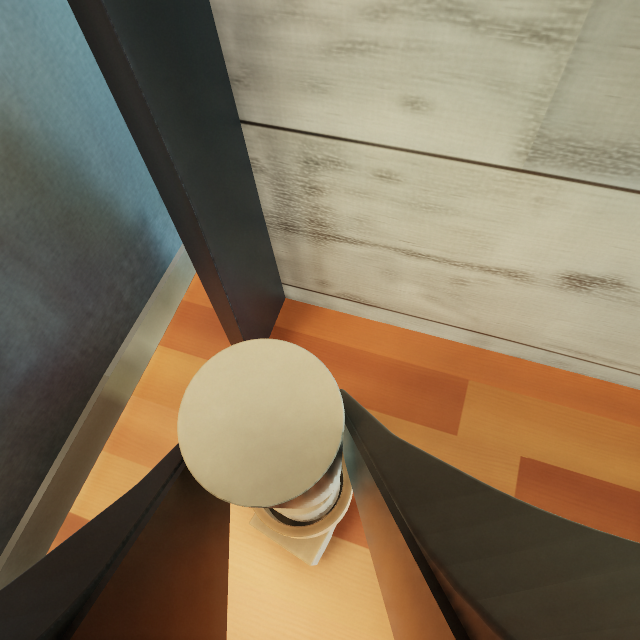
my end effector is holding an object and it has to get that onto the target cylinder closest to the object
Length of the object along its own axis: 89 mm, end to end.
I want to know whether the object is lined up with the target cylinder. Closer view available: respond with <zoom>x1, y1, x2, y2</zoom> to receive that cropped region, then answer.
<zoom>220, 300, 470, 550</zoom>
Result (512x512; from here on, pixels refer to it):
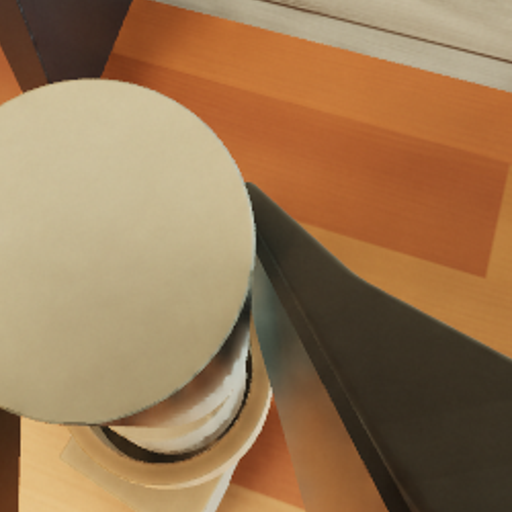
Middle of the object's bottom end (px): (163, 336)
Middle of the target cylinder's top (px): (157, 351)
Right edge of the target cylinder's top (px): (241, 350)
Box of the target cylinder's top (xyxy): [73, 267, 241, 441]
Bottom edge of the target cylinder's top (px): (155, 443)
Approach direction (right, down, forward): [0.07, 0.45, 0.89]
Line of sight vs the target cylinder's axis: 11.2 deg

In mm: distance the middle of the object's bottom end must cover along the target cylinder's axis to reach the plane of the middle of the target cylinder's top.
Unclear from nearly end-on: probably 0 to 9 mm. A side view would settle it.
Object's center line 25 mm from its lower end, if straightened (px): (145, 305)
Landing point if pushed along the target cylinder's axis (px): (165, 339)

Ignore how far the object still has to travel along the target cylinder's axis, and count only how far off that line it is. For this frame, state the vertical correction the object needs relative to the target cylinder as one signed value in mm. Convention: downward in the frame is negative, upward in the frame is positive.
-2.0 mm

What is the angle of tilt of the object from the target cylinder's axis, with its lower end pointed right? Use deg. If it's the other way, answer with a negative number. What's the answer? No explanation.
-2.0

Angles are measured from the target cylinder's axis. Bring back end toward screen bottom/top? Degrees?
Toward screen top, 4.9°

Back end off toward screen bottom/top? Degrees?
Toward screen bottom, 4.9°
